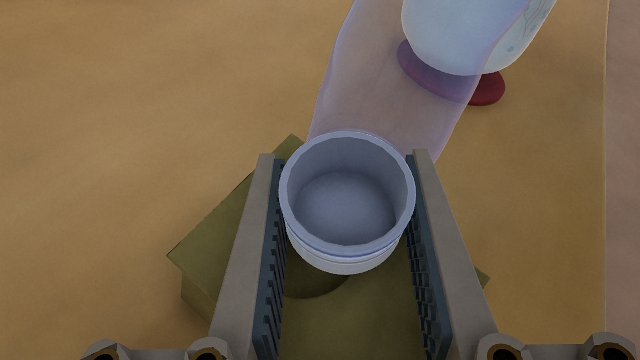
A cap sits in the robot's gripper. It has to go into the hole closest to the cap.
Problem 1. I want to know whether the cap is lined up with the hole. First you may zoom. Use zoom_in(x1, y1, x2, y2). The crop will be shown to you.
zoom_in(170, 10, 520, 360)
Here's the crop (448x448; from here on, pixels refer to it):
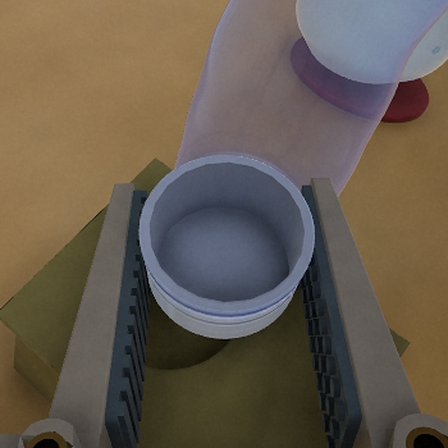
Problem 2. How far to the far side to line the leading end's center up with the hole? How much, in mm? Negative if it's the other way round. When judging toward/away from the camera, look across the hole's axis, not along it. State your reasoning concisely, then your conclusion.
Leading end at [222, 268], hole at [169, 292]
Gap along the axis ≈ 12.7 mm
Pushed straight in, it lands at [219, 287]
Its miss has a component of 6.8 px to the far side
Scale that way ≈ 3.89 px/mm
Offset = 6.8 / 3.89 = 1.7 mm
Answer: -1.7
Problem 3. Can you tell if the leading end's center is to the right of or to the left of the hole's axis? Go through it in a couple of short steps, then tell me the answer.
Leading end at [222, 268], hole at [169, 292]
Gap along the axis ≈ 12.7 mm
Pushed straight in, it lands at [219, 287]
Its miss has a component of 49.1 px right
Scale that way ≈ 4.09 px/mm
Offset = 49.1 / 4.09 = 12.0 mm
Answer: Right
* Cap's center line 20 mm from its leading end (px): [226, 229]
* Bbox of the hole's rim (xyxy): [93, 224, 245, 369]
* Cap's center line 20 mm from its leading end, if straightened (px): [227, 230]
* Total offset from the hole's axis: 12.1 mm
